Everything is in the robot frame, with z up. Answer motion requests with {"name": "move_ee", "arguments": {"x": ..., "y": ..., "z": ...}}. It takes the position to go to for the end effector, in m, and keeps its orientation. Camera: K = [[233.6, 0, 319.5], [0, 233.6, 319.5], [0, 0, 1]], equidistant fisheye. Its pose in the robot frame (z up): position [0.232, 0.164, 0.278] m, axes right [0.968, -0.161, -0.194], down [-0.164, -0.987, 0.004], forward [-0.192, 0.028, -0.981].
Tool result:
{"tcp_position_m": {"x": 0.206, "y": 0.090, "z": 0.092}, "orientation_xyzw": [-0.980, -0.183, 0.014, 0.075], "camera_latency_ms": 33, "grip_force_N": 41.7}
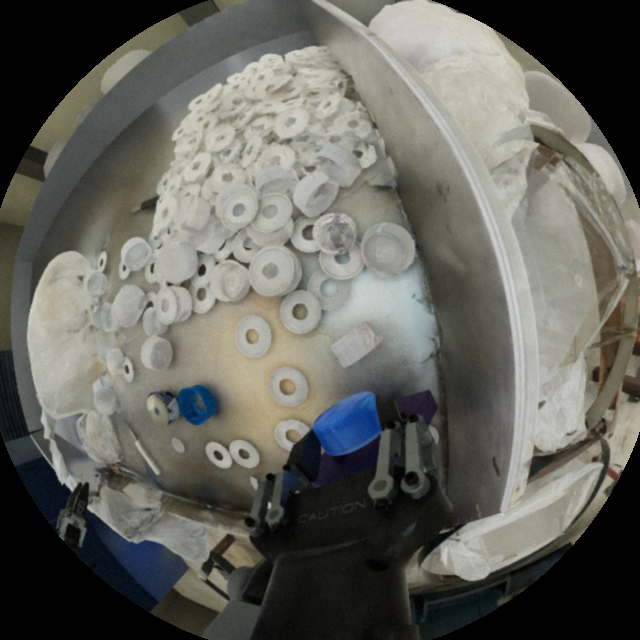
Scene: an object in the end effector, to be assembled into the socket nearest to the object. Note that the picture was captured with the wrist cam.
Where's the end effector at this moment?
{"x": 0.206, "y": 0.090, "z": 0.092}
